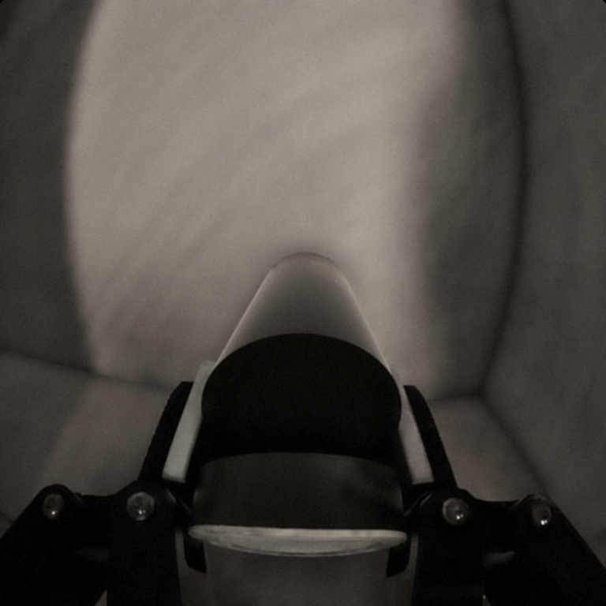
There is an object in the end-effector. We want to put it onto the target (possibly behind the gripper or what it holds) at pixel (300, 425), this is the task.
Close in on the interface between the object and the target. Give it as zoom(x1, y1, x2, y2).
zoom(70, 260, 390, 580)
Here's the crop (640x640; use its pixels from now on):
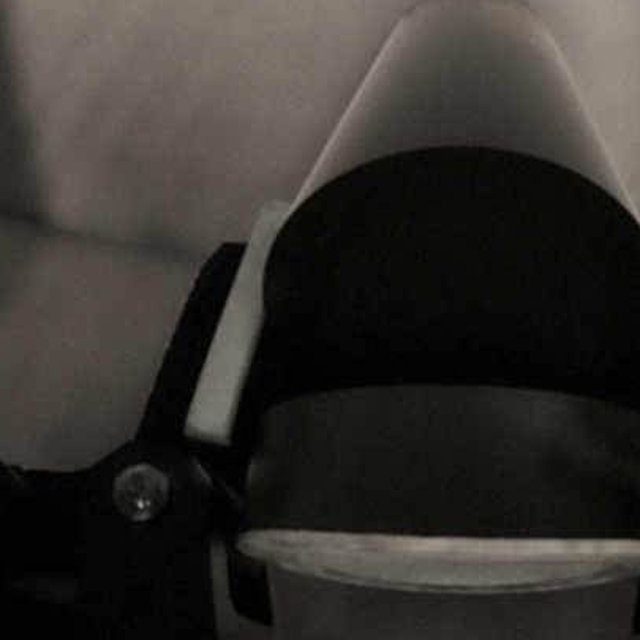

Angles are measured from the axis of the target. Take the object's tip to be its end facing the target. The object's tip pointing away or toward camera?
toward

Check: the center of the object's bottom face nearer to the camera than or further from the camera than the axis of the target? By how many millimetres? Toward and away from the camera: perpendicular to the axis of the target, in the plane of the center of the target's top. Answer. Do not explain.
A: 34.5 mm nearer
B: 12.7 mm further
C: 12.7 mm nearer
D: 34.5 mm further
B

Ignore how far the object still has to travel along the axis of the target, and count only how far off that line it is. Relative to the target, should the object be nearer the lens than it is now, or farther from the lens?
Nearer

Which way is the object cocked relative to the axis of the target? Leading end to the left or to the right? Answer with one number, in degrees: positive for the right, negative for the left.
-0.9
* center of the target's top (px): (460, 329)
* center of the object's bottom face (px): (456, 461)
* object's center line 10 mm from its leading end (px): (453, 552)
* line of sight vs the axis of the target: 42.4 degrees
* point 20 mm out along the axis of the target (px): (451, 500)
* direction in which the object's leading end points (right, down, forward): [0.02, -0.59, 0.80]
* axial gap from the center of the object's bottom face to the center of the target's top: 7.4 mm
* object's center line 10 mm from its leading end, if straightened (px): (452, 542)
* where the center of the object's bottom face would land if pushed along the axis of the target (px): (458, 410)
